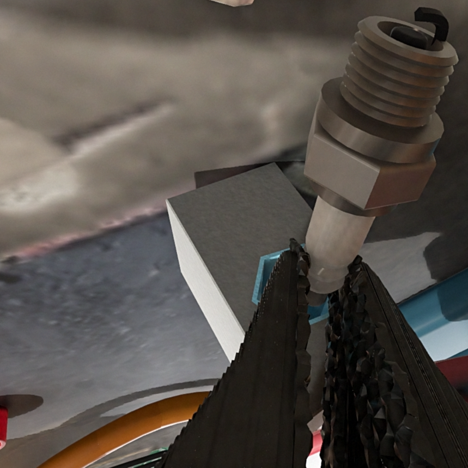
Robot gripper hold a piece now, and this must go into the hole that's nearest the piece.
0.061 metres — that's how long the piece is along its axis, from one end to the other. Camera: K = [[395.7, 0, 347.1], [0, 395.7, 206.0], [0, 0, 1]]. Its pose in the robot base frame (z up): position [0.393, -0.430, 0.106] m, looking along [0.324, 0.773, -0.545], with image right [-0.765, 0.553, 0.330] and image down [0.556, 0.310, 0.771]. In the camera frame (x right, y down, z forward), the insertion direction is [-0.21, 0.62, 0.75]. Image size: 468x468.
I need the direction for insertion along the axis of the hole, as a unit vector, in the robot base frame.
[0.75, 0.66, 0.00]
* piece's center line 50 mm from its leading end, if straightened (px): (370, 114)
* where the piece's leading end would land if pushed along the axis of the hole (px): (299, 337)
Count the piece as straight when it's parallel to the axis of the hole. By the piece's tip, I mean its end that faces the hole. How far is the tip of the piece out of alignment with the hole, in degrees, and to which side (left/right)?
2 degrees, left
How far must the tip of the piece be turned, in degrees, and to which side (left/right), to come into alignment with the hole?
2 degrees, right
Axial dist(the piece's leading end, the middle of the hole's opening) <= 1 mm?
no
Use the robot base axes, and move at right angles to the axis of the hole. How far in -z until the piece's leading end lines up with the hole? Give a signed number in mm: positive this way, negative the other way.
15
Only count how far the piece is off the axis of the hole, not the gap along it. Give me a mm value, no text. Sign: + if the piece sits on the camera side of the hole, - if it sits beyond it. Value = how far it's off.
15
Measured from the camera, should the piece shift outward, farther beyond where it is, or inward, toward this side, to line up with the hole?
Outward
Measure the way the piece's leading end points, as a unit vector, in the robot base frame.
[0.82, 0.55, 0.14]
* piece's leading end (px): (312, 296)
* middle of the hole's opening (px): (299, 284)
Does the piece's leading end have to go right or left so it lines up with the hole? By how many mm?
left, 4 mm
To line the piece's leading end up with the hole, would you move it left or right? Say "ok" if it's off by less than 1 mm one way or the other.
left
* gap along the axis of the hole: 24 mm
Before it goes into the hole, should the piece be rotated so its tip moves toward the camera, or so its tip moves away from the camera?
It should be rotated so its tip moves away from the camera.
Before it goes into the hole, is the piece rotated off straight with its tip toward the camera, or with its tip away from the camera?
It's rotated with its tip toward the camera.
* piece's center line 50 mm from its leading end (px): (391, 85)
